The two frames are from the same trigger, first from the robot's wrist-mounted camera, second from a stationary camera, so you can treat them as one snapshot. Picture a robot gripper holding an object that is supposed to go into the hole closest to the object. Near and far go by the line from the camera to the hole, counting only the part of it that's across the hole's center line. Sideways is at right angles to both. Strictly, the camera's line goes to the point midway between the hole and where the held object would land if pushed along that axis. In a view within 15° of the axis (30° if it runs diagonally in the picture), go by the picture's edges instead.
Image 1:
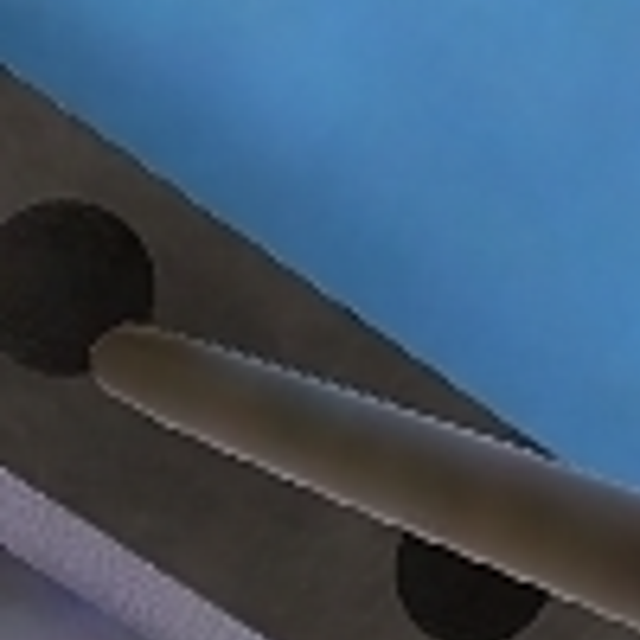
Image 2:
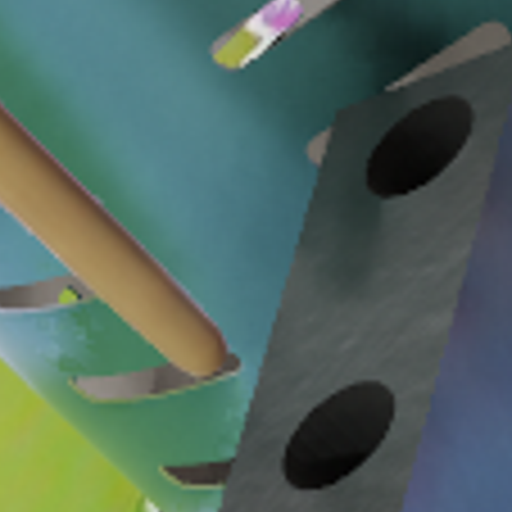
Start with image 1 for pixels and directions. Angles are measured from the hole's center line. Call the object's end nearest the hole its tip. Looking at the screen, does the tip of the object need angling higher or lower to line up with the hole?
Lower
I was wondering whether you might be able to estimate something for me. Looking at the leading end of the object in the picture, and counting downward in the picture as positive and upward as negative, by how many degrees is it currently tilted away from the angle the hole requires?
-2°
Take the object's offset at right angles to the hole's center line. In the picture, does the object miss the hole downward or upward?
It misses downward in the picture.
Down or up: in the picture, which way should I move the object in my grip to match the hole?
up
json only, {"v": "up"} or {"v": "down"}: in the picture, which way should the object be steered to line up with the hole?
{"v": "up"}
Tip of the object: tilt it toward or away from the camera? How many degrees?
Toward, 2°
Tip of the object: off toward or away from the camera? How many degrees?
Away, 2°
